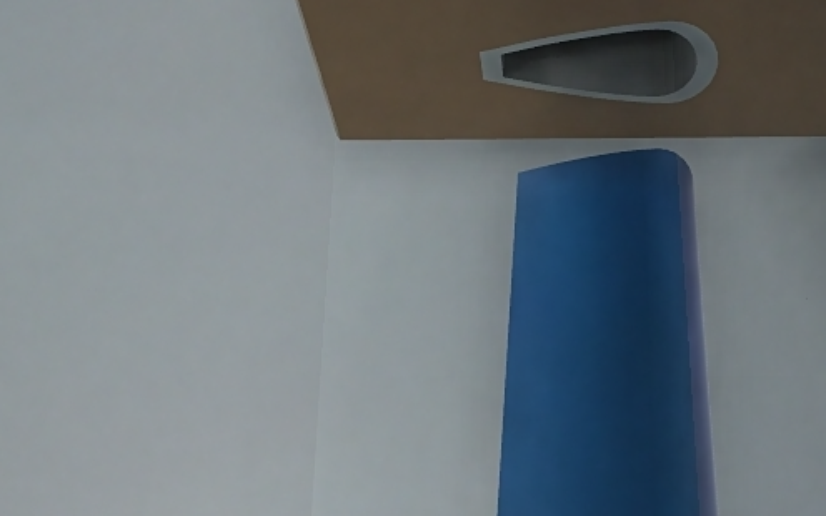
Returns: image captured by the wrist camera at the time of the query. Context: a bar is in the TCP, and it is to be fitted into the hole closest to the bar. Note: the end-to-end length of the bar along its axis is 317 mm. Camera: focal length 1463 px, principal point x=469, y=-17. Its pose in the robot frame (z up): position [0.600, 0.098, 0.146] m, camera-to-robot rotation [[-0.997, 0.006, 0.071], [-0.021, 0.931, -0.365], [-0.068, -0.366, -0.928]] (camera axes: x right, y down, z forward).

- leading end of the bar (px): x=605, y=185
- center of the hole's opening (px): x=599, y=64
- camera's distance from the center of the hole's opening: 11.4 cm
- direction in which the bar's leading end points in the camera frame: [0.07, -0.60, 0.80]
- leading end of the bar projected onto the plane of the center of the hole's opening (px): x=603, y=75
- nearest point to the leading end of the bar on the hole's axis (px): x=600, y=175
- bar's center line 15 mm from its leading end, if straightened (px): x=609, y=379
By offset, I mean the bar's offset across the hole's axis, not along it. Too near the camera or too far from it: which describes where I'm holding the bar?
Too far from it.
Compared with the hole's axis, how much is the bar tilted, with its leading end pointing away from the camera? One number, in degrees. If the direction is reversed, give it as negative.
17
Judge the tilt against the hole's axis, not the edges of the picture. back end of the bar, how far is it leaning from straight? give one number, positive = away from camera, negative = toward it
-17°
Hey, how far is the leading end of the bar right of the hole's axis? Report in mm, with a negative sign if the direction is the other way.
0
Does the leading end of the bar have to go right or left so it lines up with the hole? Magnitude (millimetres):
0 mm
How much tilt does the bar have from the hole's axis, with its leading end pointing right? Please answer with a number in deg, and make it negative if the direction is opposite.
1
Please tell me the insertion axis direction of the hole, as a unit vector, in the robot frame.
[0.00, -0.97, -0.25]
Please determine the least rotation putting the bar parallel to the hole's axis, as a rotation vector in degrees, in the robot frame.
[-17, 0, 1]
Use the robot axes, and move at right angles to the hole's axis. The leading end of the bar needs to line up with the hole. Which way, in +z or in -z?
+z
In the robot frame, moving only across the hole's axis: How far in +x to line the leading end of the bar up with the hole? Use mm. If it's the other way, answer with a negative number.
0
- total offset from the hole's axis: 2 mm
